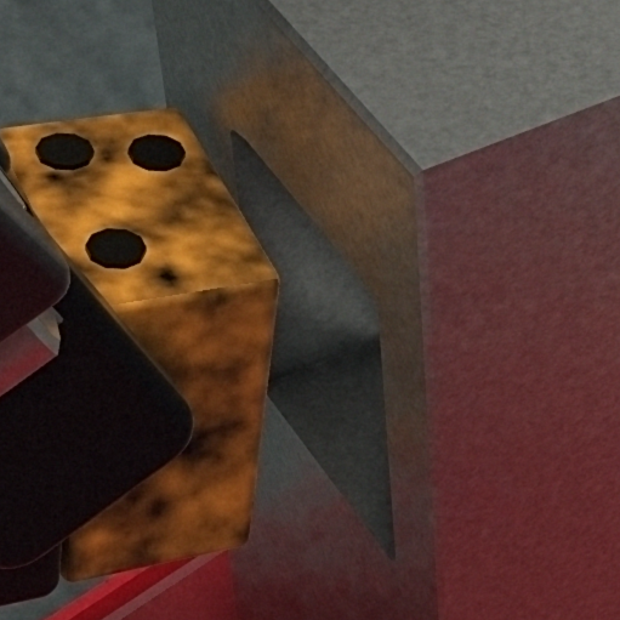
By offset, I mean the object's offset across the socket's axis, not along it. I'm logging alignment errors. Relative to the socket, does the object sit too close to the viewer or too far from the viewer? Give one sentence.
It sits too far from the viewer.

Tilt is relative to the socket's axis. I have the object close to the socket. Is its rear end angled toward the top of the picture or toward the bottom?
Top

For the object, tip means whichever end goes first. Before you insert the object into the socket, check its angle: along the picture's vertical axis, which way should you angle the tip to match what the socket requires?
Up

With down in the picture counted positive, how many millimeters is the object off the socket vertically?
-5.1 mm

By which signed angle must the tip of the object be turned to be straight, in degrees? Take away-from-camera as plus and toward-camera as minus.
-3°
